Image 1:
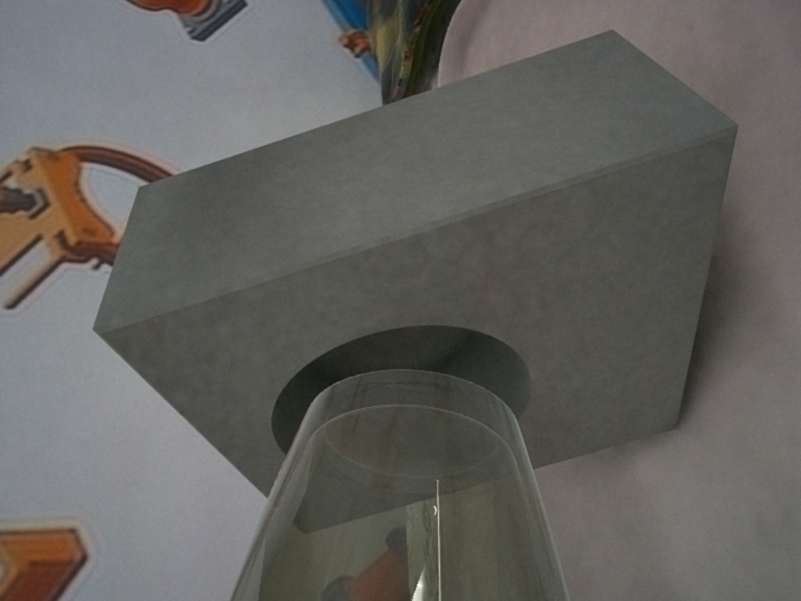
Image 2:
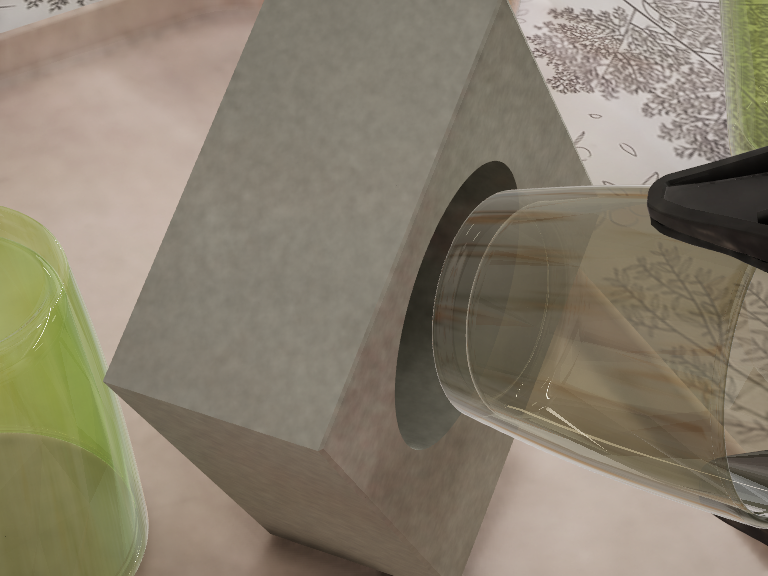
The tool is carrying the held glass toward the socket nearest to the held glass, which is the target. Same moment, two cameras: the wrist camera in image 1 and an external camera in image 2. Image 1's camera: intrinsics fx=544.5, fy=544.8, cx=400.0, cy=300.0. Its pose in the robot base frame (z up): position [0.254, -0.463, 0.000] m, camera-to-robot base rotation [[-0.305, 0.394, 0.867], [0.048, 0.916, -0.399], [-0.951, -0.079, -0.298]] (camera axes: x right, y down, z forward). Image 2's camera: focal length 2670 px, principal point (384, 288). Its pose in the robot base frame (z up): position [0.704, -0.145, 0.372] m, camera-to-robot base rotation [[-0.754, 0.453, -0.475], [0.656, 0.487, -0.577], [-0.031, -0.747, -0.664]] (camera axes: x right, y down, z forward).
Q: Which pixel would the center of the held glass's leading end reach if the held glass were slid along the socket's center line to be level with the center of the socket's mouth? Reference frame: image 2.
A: (465, 295)

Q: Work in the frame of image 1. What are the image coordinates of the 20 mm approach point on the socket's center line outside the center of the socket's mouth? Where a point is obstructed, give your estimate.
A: (418, 484)

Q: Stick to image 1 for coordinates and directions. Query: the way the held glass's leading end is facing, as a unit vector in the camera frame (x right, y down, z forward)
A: [0.07, -0.72, 0.69]

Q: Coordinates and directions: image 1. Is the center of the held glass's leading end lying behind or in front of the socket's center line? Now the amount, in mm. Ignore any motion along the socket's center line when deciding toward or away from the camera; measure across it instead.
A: in front, 3.4 mm

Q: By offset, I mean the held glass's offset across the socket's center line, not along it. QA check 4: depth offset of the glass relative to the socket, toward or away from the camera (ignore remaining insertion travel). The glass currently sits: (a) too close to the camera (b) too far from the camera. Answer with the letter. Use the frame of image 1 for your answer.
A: a

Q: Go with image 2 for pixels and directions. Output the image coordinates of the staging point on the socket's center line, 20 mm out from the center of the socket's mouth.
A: (537, 329)

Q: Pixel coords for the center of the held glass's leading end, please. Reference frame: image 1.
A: (411, 430)

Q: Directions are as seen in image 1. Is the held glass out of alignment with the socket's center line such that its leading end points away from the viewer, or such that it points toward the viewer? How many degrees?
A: toward, 0.1°

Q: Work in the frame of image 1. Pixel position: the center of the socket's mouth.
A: (404, 415)

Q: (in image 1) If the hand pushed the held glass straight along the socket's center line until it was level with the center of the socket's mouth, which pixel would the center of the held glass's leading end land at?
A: (406, 408)

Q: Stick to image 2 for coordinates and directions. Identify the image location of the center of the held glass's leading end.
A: (492, 303)

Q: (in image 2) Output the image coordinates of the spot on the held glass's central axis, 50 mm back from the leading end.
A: (682, 338)

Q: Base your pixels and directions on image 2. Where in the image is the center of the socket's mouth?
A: (459, 306)

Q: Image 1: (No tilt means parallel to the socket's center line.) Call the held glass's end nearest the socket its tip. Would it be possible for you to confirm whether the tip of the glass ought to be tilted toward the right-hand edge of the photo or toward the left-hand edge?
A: It ought to be tilted toward the left-hand edge.

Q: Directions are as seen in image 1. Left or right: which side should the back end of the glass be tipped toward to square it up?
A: Right

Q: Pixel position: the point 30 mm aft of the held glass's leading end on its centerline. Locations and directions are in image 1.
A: (403, 551)

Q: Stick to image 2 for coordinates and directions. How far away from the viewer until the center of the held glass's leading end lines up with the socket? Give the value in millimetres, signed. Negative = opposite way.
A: -2.2

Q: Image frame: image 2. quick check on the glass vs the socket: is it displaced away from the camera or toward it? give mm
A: away from the camera, 2.2 mm

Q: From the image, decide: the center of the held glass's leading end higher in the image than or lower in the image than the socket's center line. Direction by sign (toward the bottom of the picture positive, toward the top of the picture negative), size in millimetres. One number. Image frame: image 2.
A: -2.7
